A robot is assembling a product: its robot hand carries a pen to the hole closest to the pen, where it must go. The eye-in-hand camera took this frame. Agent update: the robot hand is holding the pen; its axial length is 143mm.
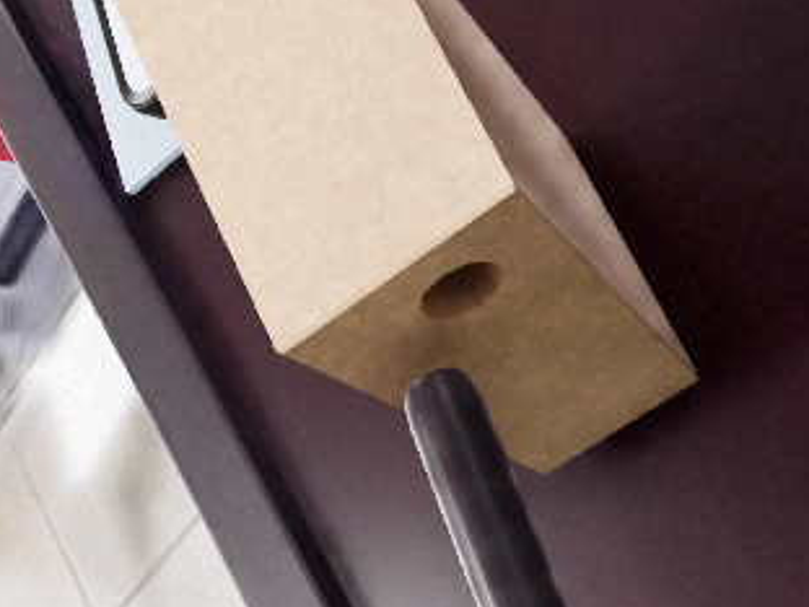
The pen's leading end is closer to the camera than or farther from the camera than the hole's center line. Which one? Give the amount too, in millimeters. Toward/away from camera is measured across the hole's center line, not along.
6 mm farther
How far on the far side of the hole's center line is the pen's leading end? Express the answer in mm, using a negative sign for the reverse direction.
6
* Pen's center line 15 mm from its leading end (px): (482, 502)
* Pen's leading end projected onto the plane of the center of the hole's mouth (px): (416, 342)
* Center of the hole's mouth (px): (462, 290)
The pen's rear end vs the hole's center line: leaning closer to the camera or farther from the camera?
Farther
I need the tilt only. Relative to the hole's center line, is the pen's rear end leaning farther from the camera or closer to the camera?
Farther
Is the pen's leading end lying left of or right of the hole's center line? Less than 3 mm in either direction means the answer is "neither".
Left
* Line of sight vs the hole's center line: 62°
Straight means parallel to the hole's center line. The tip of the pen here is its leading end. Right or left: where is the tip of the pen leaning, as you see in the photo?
right
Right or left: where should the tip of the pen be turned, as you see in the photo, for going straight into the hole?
left
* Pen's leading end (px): (435, 382)
